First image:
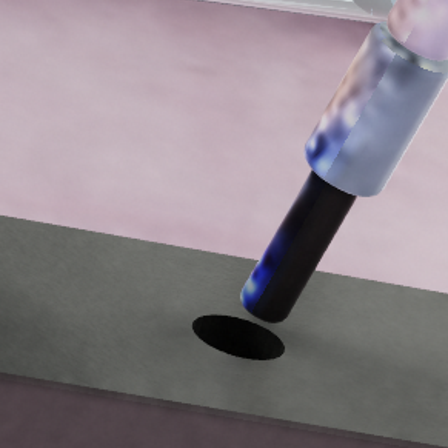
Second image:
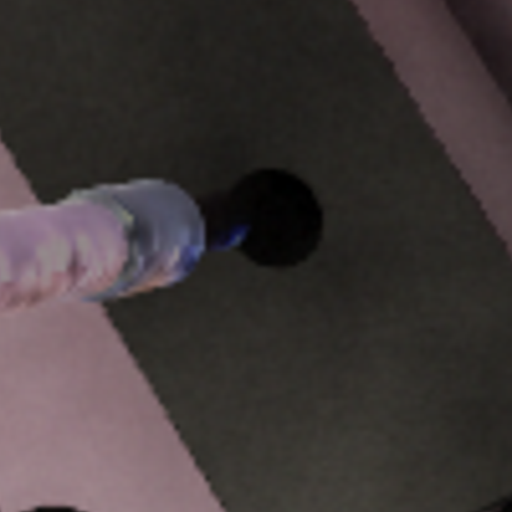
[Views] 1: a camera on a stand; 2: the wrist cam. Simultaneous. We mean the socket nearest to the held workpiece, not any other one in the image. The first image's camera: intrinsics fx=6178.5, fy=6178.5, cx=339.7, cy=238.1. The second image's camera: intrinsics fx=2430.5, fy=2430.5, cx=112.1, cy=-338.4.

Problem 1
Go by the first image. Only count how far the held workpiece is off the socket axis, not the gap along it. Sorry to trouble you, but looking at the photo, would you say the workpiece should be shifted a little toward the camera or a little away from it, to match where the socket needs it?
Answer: toward

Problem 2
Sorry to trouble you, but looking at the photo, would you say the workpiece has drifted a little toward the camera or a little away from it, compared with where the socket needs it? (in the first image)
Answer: away

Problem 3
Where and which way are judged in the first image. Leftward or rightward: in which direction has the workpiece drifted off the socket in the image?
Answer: Rightward

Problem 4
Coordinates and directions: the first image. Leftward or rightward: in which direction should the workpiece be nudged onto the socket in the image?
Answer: Leftward

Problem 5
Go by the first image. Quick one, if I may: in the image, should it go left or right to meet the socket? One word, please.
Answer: left

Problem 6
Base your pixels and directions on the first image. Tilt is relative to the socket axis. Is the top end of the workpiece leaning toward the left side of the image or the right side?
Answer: Right side

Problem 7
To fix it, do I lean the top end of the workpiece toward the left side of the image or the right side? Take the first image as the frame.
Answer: Left side

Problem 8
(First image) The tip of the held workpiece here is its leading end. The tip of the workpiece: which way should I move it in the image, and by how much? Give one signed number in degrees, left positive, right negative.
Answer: -13°
